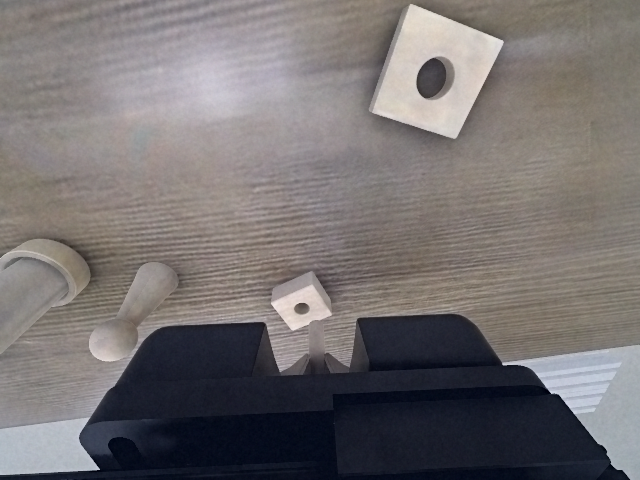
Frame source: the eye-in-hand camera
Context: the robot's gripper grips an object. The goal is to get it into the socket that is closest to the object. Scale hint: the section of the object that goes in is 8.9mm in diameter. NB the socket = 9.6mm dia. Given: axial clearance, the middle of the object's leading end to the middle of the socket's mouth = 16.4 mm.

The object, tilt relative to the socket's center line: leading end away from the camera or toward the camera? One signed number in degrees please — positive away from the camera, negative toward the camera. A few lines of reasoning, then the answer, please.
Leading end at [316, 324]
30 mm back along its center line: [317, 370]
If it were straight, that would be at [318, 369]
The difference has a component of 0.7 px away from the camera
At about 1.31 px/mm, that's 0.7 / 1.31 = 0.5 mm
Its rear end leans asin(0.5 / 30) = 1° that way, so its leading end points toward the camera
=> -1
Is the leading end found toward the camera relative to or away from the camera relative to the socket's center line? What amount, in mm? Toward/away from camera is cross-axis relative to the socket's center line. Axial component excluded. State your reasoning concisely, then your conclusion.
Leading end at [316, 324], socket at [301, 309]
Gap along the axis ≈ 16.4 mm
Pushed straight in, it lands at [315, 305]
Its miss has a component of 3.0 px toward the camera
Scale that way ≈ 1.19 px/mm
Offset = 3.0 / 1.19 = 2.5 mm
=> Toward, 2.5 mm
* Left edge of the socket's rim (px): [294, 309]
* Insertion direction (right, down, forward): [-0.05, -0.49, 0.87]
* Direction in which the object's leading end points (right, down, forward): [-0.03, -0.51, 0.86]
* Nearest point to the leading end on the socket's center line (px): [301, 328]
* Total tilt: 2 deg
